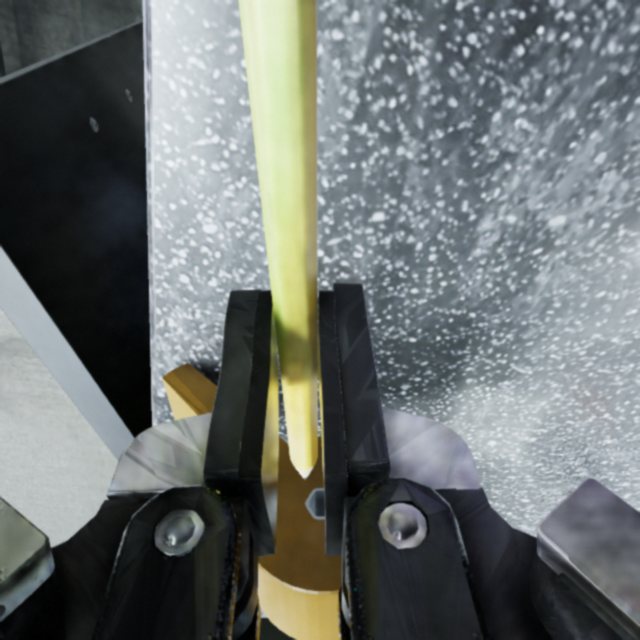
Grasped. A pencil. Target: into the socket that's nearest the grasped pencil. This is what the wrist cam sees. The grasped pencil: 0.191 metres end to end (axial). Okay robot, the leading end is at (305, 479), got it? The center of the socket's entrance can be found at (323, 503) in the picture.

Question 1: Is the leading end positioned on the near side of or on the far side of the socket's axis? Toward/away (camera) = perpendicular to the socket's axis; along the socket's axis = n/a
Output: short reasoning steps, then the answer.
Leading end at (305, 479), socket at (323, 503)
Gap along the axis ≈ 5.9 mm
Pushed straight in, it lands at (305, 490)
Its miss has a component of 13.3 px to the far side
Scale that way ≈ 3.03 px/mm
Offset = 13.3 / 3.03 = 4.4 mm
=> far side
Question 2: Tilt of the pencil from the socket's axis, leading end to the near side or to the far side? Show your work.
Leading end at (305, 479)
50 mm back along its center line: (300, 391)
If it were straight, that would be at (297, 350)
The difference has a component of 36.6 px to the near side
At about 3.12 px/mm, that's 36.6 / 3.12 = 11.7 mm
Its tail end leans asin(11.7 / 50) = 14° that way, so its leading end points to the far side
=> far side
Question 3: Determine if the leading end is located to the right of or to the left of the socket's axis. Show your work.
Leading end at (305, 479), socket at (323, 503)
Gap along the axis ≈ 5.9 mm
Pushed straight in, it lands at (305, 490)
Its miss has a component of 17.4 px left
Scale that way ≈ 3.36 px/mm
Offset = 17.4 / 3.36 = 5.2 mm
=> left
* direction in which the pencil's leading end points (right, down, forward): [0.00, 0.63, 0.78]
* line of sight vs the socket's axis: 32°
